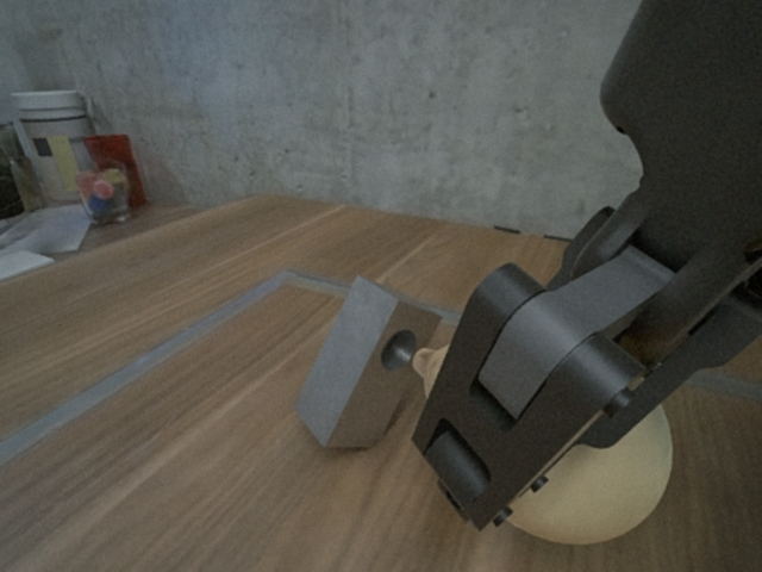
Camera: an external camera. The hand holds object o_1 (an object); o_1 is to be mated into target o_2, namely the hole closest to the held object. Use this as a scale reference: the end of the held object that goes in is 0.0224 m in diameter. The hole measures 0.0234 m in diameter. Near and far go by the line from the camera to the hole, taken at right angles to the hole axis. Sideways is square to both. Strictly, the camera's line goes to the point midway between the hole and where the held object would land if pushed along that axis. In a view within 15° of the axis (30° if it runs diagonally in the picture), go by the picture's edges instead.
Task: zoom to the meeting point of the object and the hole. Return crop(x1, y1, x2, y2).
crop(350, 290, 470, 410)
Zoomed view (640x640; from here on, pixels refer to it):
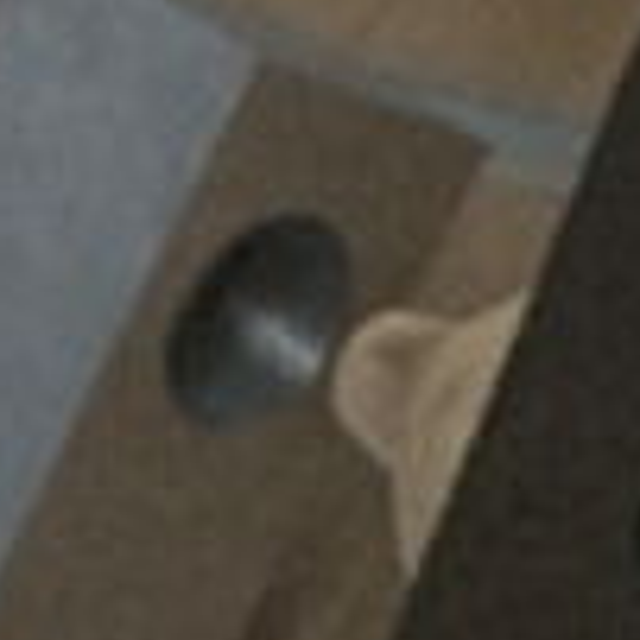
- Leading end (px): (375, 368)
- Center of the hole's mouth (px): (261, 322)
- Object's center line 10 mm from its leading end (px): (449, 408)
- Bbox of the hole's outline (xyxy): [164, 213, 352, 429]
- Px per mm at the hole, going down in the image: 10.4
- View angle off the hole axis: 52°
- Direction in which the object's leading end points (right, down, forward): [-0.59, -0.22, 0.78]
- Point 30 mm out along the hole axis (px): (478, 487)
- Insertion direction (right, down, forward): [-0.60, -0.37, 0.71]
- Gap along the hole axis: 12 mm
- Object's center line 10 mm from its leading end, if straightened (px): (449, 423)
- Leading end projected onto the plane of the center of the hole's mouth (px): (291, 307)
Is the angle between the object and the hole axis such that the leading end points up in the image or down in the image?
Down
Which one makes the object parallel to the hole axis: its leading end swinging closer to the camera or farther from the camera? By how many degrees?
Closer, 7°
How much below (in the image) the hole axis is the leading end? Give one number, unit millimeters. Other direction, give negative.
-3
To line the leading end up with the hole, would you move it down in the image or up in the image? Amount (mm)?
Down, 3 mm
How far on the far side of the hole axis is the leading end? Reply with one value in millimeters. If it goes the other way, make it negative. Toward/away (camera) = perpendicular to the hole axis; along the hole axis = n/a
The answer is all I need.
2
